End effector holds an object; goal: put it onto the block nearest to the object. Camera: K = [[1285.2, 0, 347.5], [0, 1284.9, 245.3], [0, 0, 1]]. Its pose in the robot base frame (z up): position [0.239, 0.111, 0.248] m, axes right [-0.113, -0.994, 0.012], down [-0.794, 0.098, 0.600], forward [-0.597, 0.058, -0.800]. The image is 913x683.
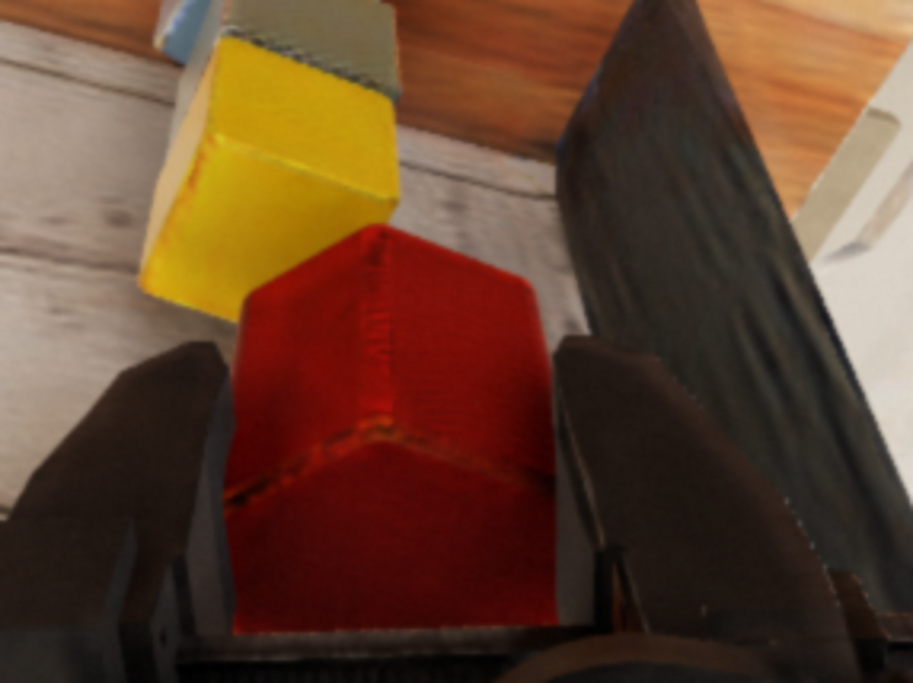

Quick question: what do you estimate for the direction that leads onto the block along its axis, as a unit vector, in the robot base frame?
[0.00, 0.00, -1.00]
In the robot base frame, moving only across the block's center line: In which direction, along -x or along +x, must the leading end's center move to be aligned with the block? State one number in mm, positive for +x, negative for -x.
+6.8
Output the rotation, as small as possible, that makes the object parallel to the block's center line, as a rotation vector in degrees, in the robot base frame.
[1, -7, 0]
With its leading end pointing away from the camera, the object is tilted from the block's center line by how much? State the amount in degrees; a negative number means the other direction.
+6
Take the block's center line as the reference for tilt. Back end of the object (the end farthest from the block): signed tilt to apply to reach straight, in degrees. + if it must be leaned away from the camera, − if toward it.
6°
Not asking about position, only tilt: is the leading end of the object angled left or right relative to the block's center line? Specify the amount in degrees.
2° right
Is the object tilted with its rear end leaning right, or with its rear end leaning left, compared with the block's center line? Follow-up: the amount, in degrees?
2° left
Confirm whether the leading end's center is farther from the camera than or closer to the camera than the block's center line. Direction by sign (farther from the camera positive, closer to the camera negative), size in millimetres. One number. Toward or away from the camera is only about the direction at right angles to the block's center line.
+4.7
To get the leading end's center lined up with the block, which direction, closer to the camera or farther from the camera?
Closer
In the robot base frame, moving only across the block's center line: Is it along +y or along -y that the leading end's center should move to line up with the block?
+y
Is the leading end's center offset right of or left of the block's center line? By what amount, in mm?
17.2 mm right
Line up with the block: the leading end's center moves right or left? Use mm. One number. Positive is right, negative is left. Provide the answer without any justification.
-17.2
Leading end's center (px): x=392, y=358
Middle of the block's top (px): x=265, y=250
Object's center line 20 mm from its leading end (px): x=394, y=457
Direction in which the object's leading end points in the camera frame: [0.02, -0.51, 0.86]
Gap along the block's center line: 17.3 mm
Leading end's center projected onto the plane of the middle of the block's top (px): x=387, y=276
